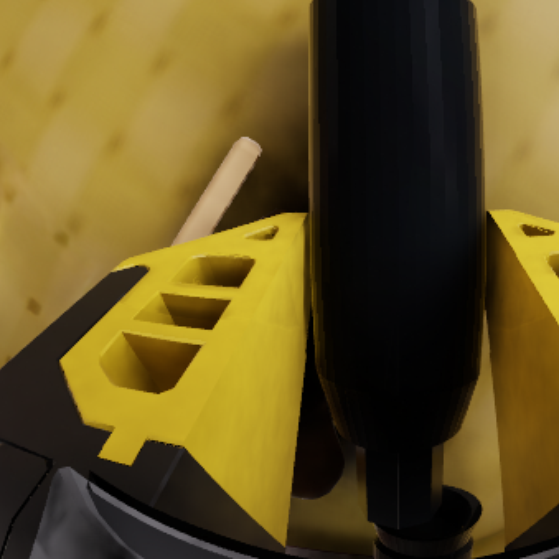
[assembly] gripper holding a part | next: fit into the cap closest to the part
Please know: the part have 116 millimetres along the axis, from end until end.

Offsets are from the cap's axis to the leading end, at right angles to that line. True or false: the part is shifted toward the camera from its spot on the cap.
True

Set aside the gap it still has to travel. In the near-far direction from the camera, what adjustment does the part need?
Move it farther from the camera.

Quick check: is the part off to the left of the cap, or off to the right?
It's off to the left.
